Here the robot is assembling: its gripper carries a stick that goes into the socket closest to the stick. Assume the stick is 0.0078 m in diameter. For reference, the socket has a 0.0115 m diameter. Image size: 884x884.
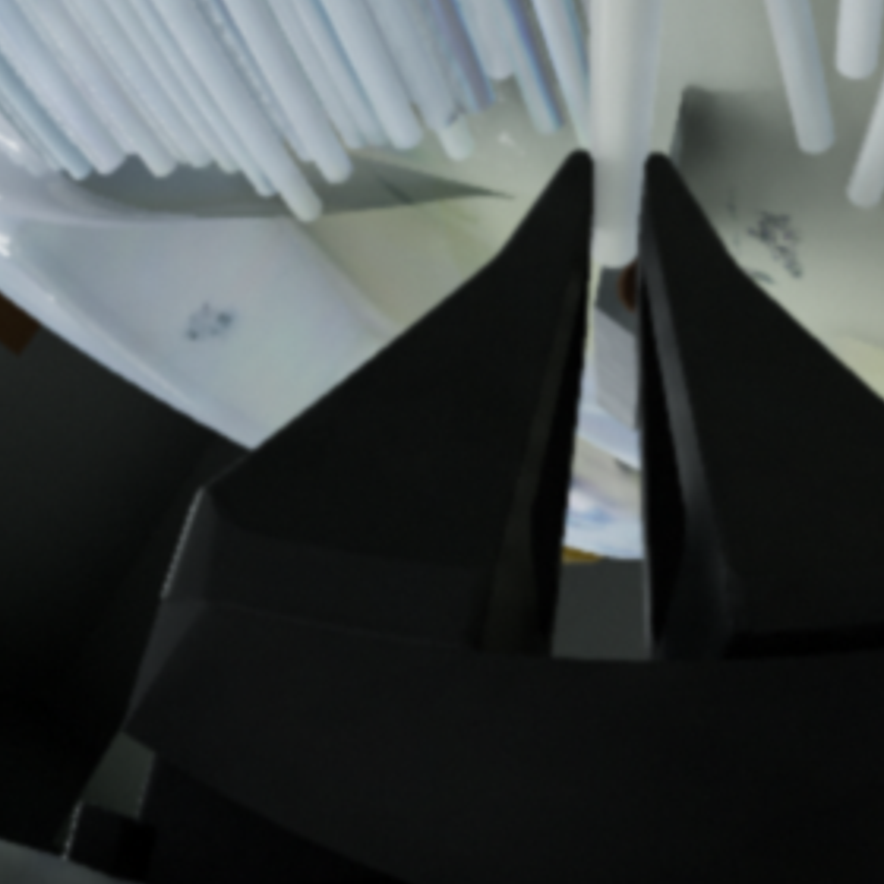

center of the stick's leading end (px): (613, 246)
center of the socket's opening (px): (652, 287)
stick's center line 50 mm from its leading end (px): (625, 30)
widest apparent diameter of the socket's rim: 63 px
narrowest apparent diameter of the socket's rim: 55 px
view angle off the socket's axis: 25.4°
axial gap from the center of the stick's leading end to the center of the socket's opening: 26.2 mm

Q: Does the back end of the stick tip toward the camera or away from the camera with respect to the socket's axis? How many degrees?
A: toward, 0.1°

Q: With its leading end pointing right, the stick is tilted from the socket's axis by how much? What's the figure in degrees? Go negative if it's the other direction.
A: -0.9

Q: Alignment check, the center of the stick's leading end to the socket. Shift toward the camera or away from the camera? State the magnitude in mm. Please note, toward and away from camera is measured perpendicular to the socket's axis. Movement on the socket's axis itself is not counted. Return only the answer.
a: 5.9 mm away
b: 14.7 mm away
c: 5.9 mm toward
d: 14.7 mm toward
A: a
